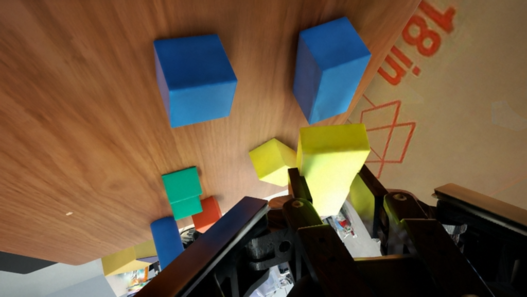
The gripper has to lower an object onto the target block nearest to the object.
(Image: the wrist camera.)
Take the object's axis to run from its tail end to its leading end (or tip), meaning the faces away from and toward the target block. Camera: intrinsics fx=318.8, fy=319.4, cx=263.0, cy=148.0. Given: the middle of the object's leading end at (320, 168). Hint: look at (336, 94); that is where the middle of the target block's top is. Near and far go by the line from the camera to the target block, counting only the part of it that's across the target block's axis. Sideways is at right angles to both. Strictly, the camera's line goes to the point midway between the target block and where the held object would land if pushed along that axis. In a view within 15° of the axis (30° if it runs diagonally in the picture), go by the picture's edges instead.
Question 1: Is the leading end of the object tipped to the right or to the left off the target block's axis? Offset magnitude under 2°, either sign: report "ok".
right
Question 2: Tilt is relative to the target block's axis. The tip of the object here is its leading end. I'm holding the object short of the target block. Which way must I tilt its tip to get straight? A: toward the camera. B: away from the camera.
A
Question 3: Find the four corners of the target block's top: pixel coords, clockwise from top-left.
(322, 71), (373, 54), (346, 111), (308, 126)
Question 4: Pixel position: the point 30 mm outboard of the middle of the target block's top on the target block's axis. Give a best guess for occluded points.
(360, 137)
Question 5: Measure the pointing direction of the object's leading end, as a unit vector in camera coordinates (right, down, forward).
[-0.06, -0.87, 0.49]
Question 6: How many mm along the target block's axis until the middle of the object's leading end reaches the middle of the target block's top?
35.6 mm
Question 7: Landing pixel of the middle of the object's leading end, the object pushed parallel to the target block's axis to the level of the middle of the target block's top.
(295, 117)
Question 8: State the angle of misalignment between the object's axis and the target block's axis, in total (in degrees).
19.4
